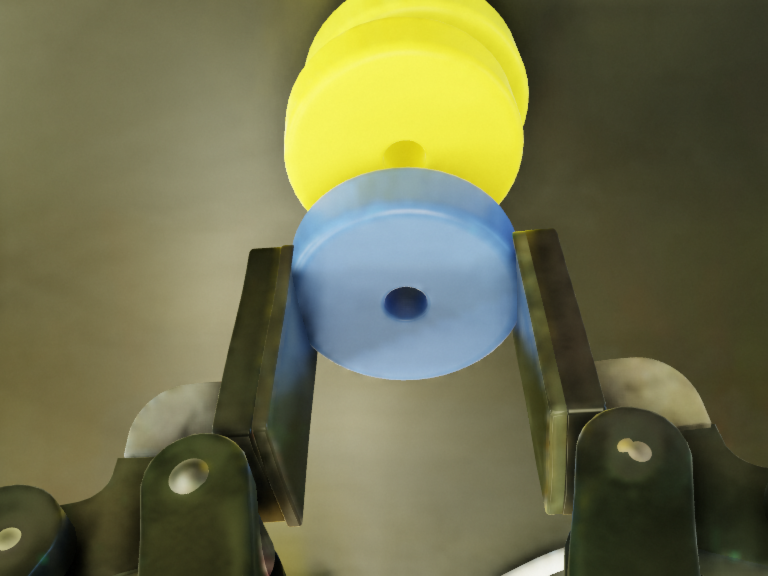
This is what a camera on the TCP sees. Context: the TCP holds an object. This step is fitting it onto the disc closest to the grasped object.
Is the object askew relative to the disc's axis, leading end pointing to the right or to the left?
Right
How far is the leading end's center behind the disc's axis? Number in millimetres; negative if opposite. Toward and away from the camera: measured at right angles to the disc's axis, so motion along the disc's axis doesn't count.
+16.6
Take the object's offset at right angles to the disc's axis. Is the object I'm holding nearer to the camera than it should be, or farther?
It's farther than it should be.
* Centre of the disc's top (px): [404, 160]
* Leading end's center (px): [404, 258]
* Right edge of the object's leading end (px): [517, 248]
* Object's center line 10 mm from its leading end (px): [405, 300]
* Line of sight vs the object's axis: 39.7°
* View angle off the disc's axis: 33.3°
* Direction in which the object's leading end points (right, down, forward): [0.00, -0.67, 0.75]
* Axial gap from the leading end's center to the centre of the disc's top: 3.0 mm
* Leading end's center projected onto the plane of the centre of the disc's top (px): [403, 246]
